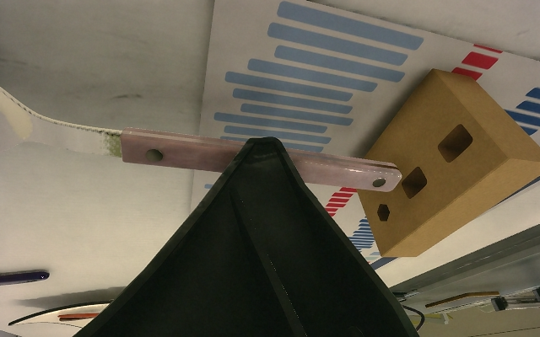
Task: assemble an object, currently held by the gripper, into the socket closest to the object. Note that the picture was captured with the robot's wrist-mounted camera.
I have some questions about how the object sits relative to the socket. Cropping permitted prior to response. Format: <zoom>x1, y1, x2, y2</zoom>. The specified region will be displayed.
<zoom>290, 100, 460, 270</zoom>
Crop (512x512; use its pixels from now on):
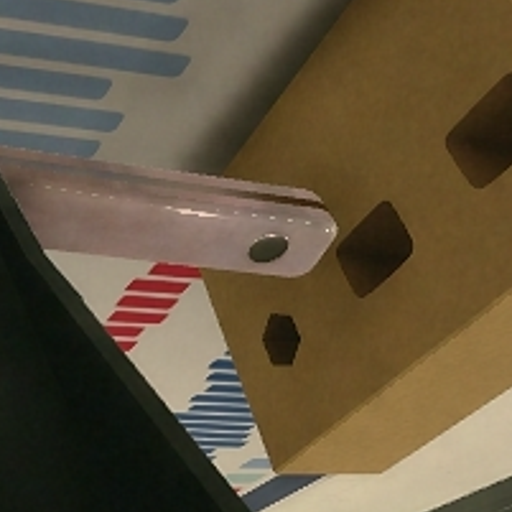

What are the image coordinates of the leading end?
(323, 237)

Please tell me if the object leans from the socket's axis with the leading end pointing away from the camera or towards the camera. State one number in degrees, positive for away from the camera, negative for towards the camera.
-2

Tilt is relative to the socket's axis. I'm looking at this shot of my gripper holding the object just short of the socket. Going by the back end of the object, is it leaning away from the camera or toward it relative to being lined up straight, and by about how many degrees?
Away from the camera, 2°

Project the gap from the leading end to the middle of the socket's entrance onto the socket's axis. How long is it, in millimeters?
10.4 mm

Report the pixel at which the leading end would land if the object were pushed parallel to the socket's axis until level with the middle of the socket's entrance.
(380, 242)

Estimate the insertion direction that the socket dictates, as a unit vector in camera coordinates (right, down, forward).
[0.96, 0.08, 0.27]

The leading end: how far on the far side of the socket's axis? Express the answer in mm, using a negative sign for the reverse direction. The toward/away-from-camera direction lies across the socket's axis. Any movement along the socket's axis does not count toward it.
-1.4

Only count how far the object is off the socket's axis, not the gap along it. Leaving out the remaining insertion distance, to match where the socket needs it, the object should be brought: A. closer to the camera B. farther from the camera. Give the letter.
B

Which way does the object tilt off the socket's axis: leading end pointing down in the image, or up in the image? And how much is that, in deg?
Down, 2 deg

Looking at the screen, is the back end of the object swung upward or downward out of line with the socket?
upward

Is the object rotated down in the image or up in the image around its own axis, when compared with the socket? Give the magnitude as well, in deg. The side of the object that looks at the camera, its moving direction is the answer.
Up, 8 deg

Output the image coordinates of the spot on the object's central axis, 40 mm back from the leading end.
(74, 205)

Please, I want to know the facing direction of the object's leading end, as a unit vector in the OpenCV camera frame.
[0.97, 0.12, 0.23]

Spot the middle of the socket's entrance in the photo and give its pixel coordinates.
(372, 250)

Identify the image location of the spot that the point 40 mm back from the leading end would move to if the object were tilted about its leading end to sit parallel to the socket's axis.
(78, 215)

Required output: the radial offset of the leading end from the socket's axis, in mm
1.9 mm
